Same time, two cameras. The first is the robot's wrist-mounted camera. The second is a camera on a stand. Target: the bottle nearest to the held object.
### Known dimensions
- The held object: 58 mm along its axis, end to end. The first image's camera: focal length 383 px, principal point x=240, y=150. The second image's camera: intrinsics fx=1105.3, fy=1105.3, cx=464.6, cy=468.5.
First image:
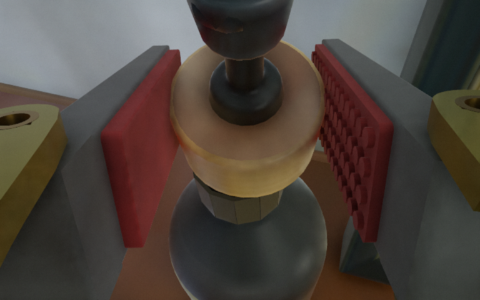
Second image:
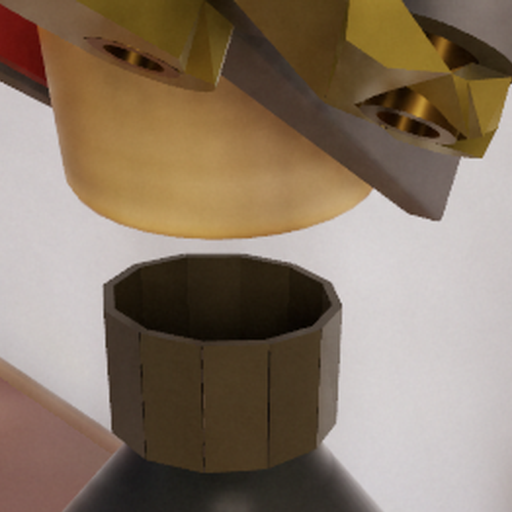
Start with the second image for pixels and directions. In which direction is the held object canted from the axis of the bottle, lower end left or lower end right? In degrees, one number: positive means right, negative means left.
+4.1
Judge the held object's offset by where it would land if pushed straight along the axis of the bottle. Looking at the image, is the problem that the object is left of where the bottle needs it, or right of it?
It's right of it.
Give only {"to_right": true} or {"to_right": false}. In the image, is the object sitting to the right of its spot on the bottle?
{"to_right": true}
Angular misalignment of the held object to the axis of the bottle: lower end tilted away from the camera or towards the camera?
Away
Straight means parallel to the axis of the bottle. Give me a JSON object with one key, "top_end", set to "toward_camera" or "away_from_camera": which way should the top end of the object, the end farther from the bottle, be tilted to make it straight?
{"top_end": "away_from_camera"}
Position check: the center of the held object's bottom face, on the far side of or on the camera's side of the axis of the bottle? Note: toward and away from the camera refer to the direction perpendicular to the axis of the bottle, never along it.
Camera's side
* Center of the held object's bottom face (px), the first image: x=248, y=136
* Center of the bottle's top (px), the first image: x=237, y=158
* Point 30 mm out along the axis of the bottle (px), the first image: x=230, y=98
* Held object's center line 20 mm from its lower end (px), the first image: x=246, y=97
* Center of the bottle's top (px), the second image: x=223, y=295
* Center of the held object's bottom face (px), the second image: x=227, y=171
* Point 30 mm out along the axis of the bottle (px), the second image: x=220, y=63
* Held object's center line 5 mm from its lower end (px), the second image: x=224, y=131
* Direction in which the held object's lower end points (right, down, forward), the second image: [-0.06, 0.77, 0.63]
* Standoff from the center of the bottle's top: 19 mm
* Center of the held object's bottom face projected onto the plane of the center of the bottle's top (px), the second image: x=228, y=315
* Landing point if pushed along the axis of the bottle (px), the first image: x=250, y=170
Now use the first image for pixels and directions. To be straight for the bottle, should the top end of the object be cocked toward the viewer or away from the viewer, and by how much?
Away from the viewer, 8.4°
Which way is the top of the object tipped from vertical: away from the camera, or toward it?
toward
